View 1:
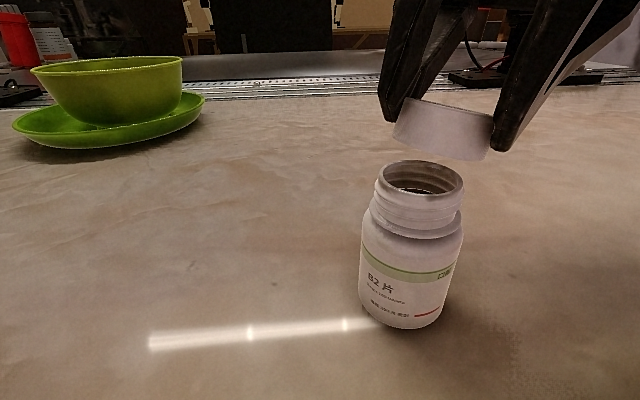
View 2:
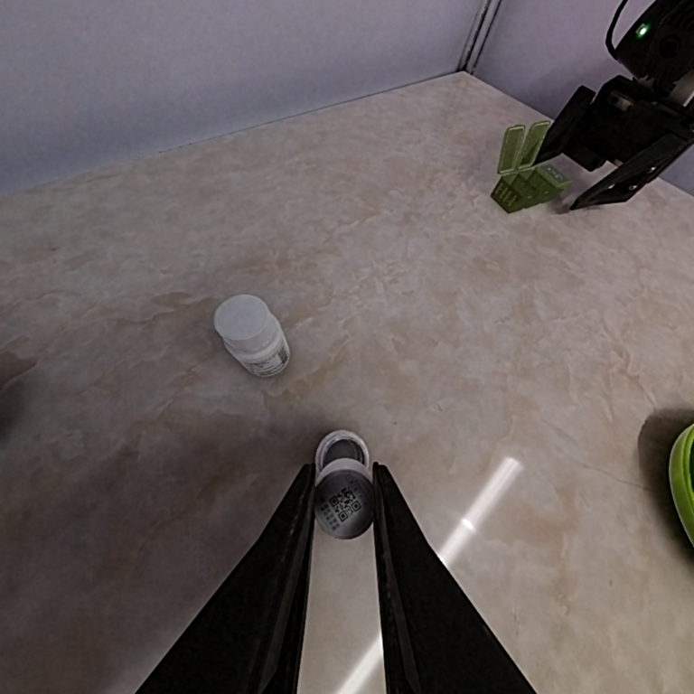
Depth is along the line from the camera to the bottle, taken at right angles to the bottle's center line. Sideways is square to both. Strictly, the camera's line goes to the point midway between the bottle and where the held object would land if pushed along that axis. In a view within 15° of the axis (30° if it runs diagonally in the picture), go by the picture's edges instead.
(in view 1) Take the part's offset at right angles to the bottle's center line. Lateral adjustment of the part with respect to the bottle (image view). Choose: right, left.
Left
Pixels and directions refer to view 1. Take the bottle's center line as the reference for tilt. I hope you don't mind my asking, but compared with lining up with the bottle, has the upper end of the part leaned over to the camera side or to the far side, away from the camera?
Far side
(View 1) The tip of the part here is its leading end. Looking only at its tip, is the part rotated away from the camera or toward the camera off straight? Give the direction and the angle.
Toward the camera, 12°
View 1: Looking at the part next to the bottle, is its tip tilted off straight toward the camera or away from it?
Its tip is tilted off toward the camera.
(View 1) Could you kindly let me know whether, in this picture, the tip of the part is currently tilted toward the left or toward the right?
The tip is tilted toward the left.
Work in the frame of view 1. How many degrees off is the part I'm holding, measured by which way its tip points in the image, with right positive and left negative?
-9°
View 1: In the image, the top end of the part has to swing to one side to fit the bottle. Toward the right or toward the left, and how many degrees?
Toward the left, 9°
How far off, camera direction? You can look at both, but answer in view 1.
11 mm too far from the camera.
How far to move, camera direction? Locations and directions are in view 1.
11 mm toward the camera.
